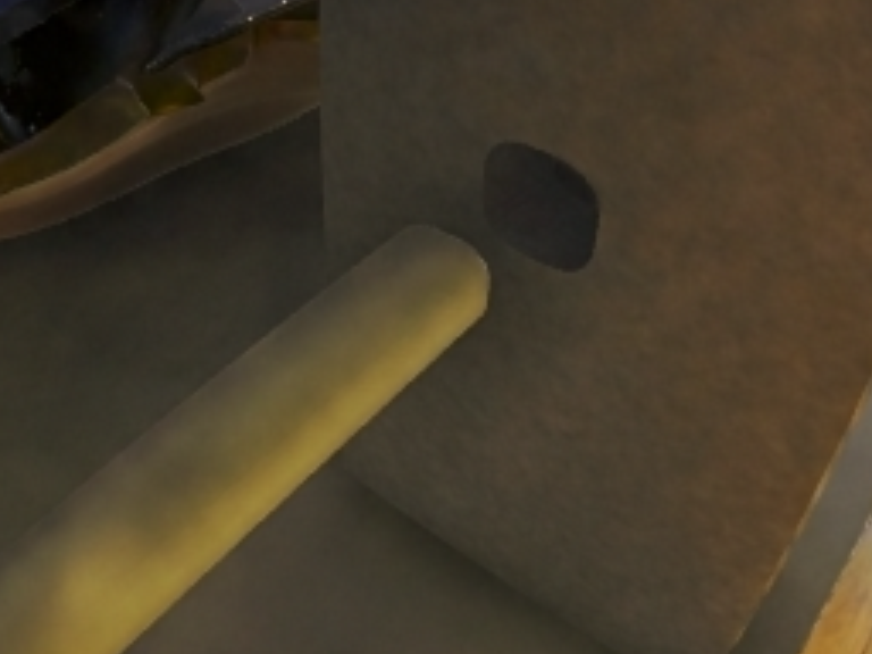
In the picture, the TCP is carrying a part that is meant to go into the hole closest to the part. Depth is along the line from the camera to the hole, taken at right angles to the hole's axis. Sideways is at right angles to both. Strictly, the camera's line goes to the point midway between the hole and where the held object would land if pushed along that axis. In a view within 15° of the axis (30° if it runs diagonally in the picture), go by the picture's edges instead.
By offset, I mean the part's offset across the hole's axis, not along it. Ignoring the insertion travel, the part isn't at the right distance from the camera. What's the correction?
Bring it closer to the camera.
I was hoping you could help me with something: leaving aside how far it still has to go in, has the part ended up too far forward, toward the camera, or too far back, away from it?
back
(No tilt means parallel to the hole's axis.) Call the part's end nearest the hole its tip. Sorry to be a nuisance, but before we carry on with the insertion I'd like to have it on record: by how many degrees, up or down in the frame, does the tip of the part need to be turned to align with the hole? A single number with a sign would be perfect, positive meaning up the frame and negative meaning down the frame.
-5°
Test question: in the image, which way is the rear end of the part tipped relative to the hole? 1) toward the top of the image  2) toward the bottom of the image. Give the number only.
2
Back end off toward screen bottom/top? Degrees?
Toward screen bottom, 5°
